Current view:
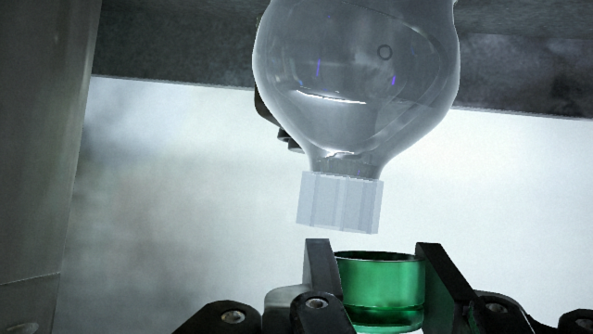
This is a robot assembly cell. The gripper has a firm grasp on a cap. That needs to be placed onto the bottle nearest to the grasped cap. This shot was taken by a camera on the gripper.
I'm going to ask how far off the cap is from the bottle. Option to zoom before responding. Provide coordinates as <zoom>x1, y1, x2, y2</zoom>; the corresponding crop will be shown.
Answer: <zoom>170, 14, 490, 334</zoom>
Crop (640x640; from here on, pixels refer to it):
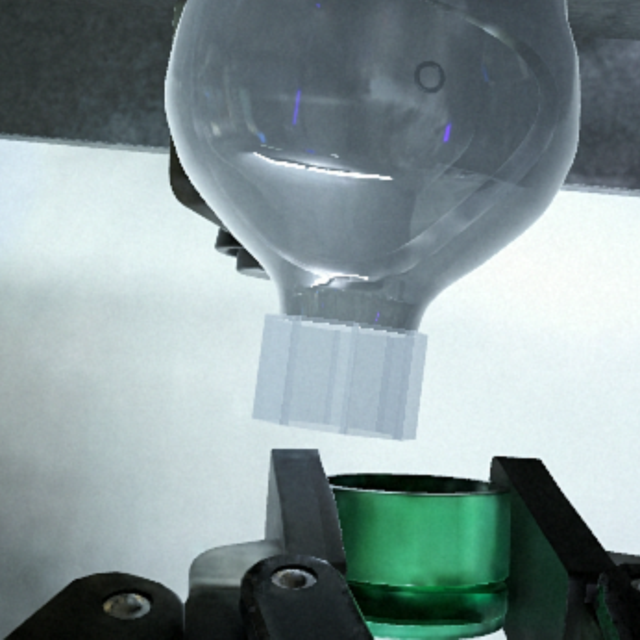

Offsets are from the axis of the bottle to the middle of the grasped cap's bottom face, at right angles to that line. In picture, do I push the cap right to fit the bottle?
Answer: No

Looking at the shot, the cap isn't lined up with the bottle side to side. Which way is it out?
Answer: Right

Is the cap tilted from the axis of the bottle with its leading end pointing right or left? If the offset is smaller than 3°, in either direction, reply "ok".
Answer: left

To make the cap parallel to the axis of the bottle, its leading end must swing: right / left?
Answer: right

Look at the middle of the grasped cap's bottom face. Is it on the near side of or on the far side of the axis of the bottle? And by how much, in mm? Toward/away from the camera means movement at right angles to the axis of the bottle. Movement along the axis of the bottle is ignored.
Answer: Unclear from this view: probably between 18.0 mm to the near side and 3.0 mm to the far side. I'd look again from closer, or from another side.
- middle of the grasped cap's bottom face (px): [408, 482]
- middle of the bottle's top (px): [333, 429]
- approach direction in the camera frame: [0.13, -0.99, 0.05]
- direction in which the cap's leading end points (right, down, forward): [0.03, -1.00, 0.06]
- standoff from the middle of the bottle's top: 6.2 mm
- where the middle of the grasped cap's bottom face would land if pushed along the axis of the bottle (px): [413, 441]
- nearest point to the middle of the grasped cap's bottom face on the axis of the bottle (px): [328, 469]
